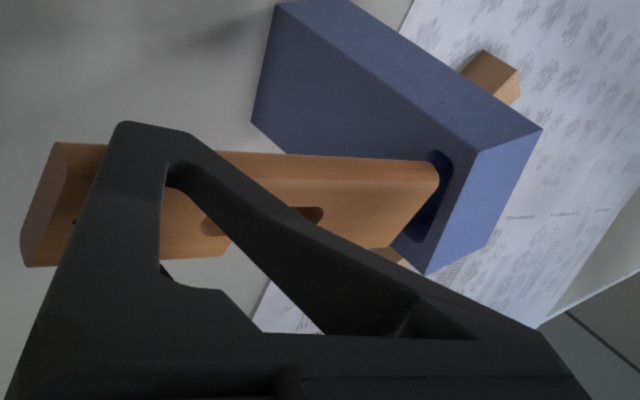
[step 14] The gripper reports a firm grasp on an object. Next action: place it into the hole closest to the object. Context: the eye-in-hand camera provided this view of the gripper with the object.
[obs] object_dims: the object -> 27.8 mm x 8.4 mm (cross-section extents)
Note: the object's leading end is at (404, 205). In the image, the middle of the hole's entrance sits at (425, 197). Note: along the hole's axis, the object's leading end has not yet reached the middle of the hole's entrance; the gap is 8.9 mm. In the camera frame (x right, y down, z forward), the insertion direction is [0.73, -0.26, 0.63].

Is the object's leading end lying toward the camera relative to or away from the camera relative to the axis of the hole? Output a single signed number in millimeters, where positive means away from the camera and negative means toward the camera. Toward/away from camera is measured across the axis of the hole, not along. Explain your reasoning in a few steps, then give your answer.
Leading end at (404, 205), hole at (425, 197)
Gap along the axis ≈ 8.9 mm
Pushed straight in, it lands at (426, 196)
Its miss has a component of 0.7 px toward the camera
Scale that way ≈ 2.78 px/mm
Offset = 0.7 / 2.78 = 0.3 mm
Answer: -0.3

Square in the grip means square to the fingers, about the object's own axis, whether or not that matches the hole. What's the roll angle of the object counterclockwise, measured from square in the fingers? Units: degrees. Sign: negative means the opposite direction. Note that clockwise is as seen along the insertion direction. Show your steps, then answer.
Across its leading end, its midline runs from (396, 193) to (412, 218)
Square in the fingers, that would run from (395, 195) to (413, 216)
So it's rolled about 8° clockwise
Answer: -8

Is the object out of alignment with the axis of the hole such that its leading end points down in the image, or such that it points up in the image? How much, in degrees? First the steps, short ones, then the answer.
Leading end at (404, 205)
50 mm back along its center line: (241, 206)
If it were straight, that would be at (249, 266)
The difference has a component of 58.4 px up in the image
At about 4.69 px/mm, that's 58.4 / 4.69 = 12.5 mm
Its back end leans asin(12.5 / 50) = 14° that way, so its leading end points down in the image
Answer: Down, 14°

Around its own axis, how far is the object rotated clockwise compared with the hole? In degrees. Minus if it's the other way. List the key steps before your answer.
Across its leading end, its midline runs from (396, 193) to (412, 218)
Matched to the hole, that would run from (394, 195) to (413, 215)
So it's rolled about 11° clockwise
Answer: 11

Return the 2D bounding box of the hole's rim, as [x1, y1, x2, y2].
[401, 150, 453, 242]

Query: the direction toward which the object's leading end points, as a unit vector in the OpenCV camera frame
[0.76, 0.00, 0.65]

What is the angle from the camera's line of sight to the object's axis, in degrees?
43°

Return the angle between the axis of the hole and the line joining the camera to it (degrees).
43°

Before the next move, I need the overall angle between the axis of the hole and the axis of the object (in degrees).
15°

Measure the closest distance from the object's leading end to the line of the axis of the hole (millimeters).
0.3 mm
